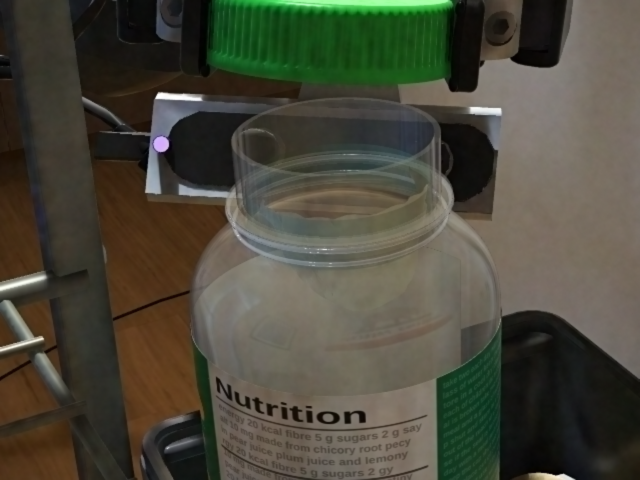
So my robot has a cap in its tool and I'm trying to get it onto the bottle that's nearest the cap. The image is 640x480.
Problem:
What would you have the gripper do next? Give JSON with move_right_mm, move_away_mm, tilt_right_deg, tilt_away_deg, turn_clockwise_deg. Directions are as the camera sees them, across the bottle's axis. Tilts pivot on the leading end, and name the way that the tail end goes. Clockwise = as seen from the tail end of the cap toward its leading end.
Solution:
{"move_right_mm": 0.8, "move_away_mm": -9.4, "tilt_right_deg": -6, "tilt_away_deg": -11, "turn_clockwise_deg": 0}
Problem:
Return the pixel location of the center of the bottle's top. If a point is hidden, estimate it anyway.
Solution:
(335, 133)
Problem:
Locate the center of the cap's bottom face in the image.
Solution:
(328, 64)
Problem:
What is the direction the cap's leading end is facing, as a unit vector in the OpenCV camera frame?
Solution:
[-0.05, 0.96, 0.28]
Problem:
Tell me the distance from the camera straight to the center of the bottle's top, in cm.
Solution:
28.9 cm
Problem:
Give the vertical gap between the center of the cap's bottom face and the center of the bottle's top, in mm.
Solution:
13.9
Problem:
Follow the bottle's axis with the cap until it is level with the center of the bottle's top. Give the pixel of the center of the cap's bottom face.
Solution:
(331, 118)
